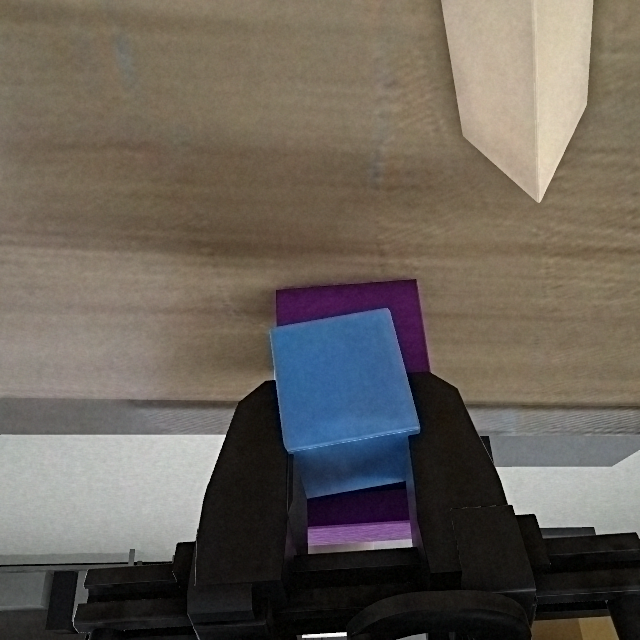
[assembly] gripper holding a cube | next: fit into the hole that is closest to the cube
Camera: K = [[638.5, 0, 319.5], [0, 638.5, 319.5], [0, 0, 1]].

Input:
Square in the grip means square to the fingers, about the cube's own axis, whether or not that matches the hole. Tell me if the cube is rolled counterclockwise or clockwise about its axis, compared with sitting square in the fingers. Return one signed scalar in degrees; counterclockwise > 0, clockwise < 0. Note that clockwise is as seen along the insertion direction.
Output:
6
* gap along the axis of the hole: 11.6 mm
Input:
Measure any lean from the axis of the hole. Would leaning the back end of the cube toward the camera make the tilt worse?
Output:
No
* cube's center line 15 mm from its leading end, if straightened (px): (345,407)
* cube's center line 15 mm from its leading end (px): (343,403)
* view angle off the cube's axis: 24°
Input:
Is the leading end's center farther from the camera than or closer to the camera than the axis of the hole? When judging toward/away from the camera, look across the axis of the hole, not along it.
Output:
closer
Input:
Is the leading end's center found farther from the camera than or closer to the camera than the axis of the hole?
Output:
closer
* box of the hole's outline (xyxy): [303, 376, 419, 495]
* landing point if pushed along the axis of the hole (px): (348,447)
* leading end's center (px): (347,431)
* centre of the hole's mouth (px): (358,433)
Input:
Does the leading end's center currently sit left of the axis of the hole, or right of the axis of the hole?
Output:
left
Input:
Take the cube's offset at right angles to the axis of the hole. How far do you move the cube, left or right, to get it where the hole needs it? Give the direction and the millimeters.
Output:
2.7 mm right
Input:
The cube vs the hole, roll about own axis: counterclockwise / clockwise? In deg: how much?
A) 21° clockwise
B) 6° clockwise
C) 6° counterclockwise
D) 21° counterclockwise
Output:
C
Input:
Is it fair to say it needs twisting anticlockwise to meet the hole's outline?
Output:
No
